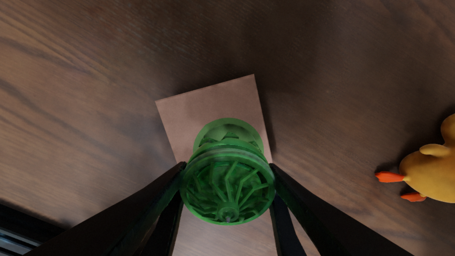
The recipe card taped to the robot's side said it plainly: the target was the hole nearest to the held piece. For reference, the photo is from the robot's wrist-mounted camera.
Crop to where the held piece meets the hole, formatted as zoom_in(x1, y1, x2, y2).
zoom_in(110, 66, 300, 256)
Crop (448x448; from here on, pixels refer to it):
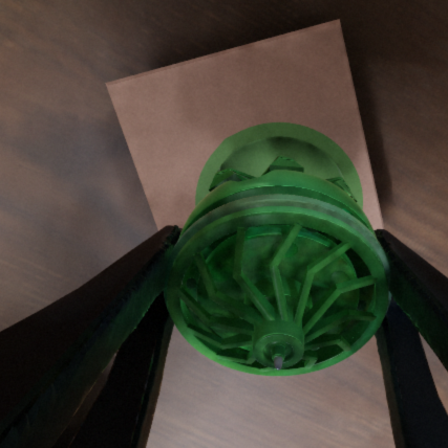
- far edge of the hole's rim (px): (277,268)
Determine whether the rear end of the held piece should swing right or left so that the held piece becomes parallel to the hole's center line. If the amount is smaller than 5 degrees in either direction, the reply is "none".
none
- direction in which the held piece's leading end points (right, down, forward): [0.00, -0.41, 0.91]
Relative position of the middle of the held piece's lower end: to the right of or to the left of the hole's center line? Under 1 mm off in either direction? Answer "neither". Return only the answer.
neither
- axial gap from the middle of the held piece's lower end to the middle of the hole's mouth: 33.0 mm
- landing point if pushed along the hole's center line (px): (277,194)
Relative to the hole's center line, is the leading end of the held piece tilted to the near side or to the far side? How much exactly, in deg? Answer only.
near side, 12 degrees
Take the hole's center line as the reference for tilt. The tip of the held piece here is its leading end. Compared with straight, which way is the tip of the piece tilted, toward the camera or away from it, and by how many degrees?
Toward the camera, 12°
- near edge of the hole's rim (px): (279,135)
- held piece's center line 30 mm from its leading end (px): (277,327)
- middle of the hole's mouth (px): (278,204)
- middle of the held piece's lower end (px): (277,234)
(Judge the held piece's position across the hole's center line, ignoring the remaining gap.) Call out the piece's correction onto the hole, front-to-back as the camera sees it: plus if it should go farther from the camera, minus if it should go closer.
+4.0 mm
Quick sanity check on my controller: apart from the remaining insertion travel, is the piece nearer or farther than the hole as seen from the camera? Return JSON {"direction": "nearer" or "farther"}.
{"direction": "nearer"}
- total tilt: 12 degrees
